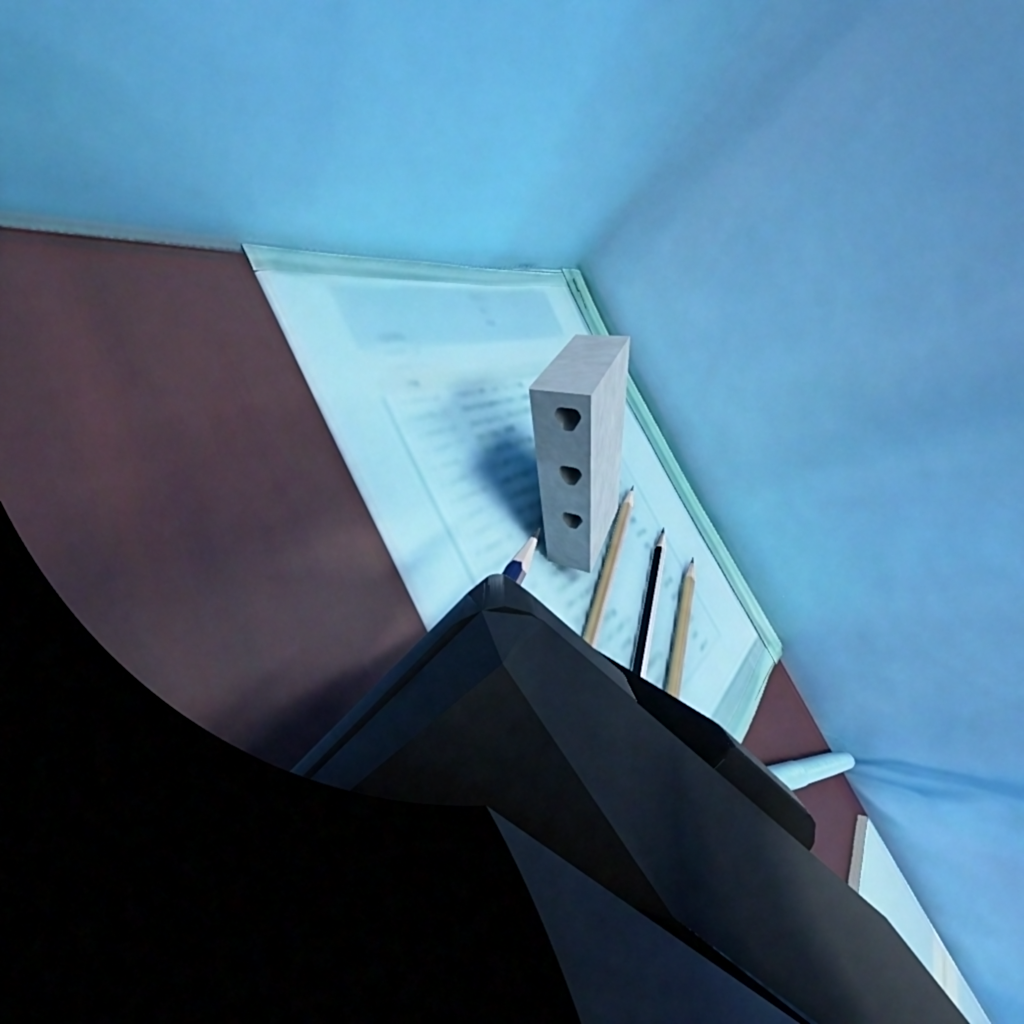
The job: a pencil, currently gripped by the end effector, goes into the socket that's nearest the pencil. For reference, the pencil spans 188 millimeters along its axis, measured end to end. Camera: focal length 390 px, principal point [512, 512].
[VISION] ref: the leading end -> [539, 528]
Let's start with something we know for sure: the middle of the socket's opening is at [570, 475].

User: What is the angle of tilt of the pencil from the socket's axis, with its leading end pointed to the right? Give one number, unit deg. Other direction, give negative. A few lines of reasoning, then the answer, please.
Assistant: Leading end at [539, 528]
20 mm back along its center line: [516, 570]
If it were straight, that would be at [514, 571]
The difference has a component of 1.4 px to the right
At about 3.2 px/mm, that's 1.4 / 3.2 = 0.4 mm
Its tail end leans asin(0.4 / 20) = 1° that way, so its leading end points to the left
Final answer: -1
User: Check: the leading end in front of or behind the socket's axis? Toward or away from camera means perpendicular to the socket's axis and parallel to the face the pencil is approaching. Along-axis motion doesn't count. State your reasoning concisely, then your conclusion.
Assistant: Leading end at [539, 528], socket at [570, 475]
Gap along the axis ≈ 28.7 mm
Pushed straight in, it lands at [568, 477]
Its miss has a component of 3.0 px away from the viewer
Scale that way ≈ 1.88 px/mm
Offset = 3.0 / 1.88 = 1.6 mm
Final answer: Behind
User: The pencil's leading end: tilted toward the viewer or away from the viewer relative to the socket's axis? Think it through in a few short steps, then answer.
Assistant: Leading end at [539, 528]
20 mm back along its center line: [516, 570]
If it were straight, that would be at [514, 571]
The difference has a component of 2.0 px toward the viewer
At about 1.63 px/mm, that's 2.0 / 1.63 = 1.2 mm
Its tail end leans asin(1.2 / 20) = 3° that way, so its leading end points away from the viewer
Final answer: Away
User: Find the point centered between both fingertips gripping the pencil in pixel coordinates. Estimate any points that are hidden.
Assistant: [484, 611]
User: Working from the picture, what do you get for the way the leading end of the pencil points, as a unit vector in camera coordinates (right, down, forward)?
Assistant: [0.40, -0.64, 0.66]
